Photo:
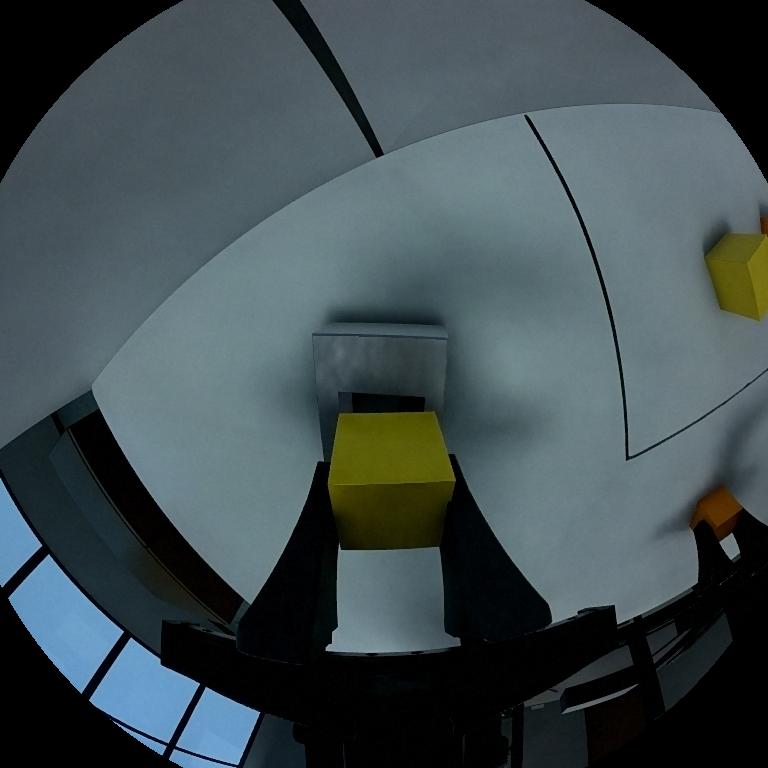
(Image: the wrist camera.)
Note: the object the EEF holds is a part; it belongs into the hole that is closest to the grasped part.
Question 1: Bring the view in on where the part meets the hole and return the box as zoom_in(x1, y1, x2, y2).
zoom_in(340, 330, 540, 530)
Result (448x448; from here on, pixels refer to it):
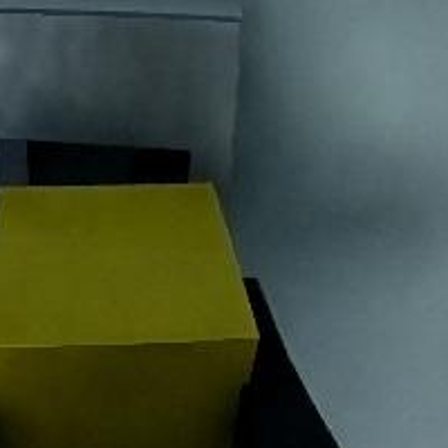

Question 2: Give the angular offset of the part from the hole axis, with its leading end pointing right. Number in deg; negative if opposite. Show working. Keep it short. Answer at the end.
Leading end at (105, 267)
30 mm back along its center line: (112, 382)
If it were straight, that would be at (76, 366)
The difference has a component of 39.5 px right
At about 6.05 px/mm, that's 39.5 / 6.05 = 6.5 mm
Its rear end leans asin(6.5 / 30) = 13° that way, so its leading end points left
Final answer: -13

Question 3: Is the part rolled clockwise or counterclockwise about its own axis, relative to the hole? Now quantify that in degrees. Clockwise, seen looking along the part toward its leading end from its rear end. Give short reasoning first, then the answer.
Across its leading end, its midline runs from (6, 269) to (203, 264)
Matched to the hole, that would run from (6, 269) to (203, 264)
So it's rolled about 0°
Final answer: 0 deg

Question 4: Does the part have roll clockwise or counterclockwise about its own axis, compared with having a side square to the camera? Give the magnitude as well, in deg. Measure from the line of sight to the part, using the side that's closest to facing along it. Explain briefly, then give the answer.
Across its leading end, its midline runs from (6, 269) to (203, 264)
Square to the camera, that would run from (6, 272) to (203, 260)
So it's rolled about 3° clockwise
Final answer: 3 deg clockwise

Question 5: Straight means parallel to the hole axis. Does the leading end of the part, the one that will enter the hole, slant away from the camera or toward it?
toward

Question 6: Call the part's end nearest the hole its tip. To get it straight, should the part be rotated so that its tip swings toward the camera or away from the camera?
Away from the camera

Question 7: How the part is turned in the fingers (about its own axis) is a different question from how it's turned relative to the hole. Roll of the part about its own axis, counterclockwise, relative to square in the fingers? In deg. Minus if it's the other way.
1

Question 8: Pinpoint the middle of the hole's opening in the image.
(90, 230)

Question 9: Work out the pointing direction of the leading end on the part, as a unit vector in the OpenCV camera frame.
[-0.03, -0.47, 0.88]

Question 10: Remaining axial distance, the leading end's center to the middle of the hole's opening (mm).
13.1 mm

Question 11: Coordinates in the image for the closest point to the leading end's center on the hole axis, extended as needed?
(79, 263)

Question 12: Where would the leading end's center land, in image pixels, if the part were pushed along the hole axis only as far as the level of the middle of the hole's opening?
(114, 234)
